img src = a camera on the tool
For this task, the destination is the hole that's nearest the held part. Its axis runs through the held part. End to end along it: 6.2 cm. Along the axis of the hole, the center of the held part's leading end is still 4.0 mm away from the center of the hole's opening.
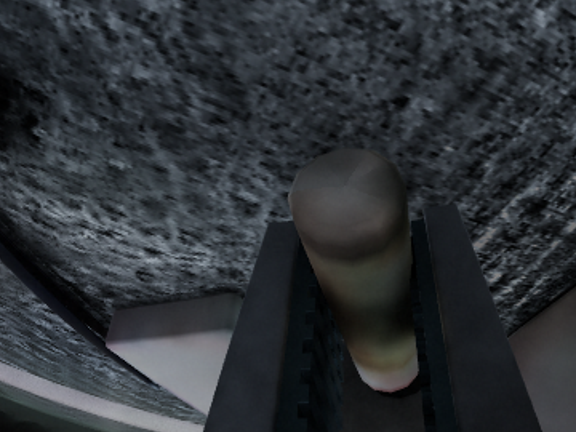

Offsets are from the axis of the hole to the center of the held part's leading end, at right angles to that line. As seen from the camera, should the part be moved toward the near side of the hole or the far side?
far

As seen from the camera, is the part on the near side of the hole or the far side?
near

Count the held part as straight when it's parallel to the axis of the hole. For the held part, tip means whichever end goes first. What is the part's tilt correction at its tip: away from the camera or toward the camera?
The tip needs 6.8° toward the camera.
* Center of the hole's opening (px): (398, 368)
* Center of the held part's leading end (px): (389, 364)
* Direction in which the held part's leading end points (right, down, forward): [0.09, 0.69, 0.71]
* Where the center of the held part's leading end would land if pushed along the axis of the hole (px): (390, 371)
